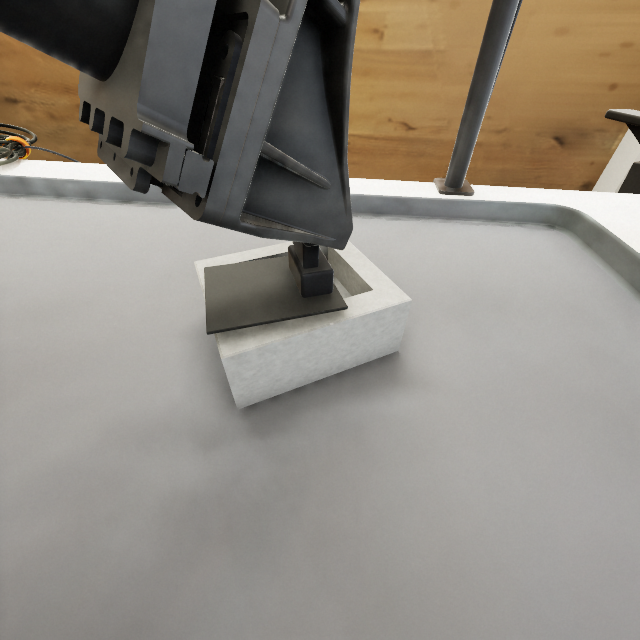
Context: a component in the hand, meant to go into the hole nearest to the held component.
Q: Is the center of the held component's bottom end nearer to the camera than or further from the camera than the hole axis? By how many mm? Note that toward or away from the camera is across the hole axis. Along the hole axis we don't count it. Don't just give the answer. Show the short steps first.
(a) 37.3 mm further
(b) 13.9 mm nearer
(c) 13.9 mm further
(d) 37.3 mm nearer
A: Leading end at (270, 288), hole at (296, 276)
Gap along the axis ≈ 3.2 mm
Pushed straight in, it lands at (271, 292)
Its miss has a component of 13.8 px nearer to the camera
Scale that way ≈ 0.99 px/mm
Offset = 13.8 / 0.99 = 13.9 mm
Answer: b

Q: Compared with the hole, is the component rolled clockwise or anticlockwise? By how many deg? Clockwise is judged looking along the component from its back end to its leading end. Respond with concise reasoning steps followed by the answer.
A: Across its leading end, its midline runs from (205, 298) to (330, 278)
Matched to the hole, that would run from (206, 303) to (327, 274)
So it's rolled about 8° clockwise
Answer: clockwise, 8°

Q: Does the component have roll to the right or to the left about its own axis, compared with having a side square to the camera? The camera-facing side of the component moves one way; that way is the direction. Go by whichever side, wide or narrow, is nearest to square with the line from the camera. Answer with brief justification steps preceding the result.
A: Across its leading end, its midline runs from (205, 298) to (330, 278)
Square to the camera, that would run from (205, 294) to (331, 282)
So it's rolled about 7° to the right
Answer: right
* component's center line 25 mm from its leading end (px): (266, 248)
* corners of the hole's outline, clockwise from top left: (226, 264), (328, 242), (373, 290), (252, 324)
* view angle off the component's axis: 55°
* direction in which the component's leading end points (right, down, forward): [-0.02, 0.75, 0.66]
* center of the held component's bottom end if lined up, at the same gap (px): (296, 272)
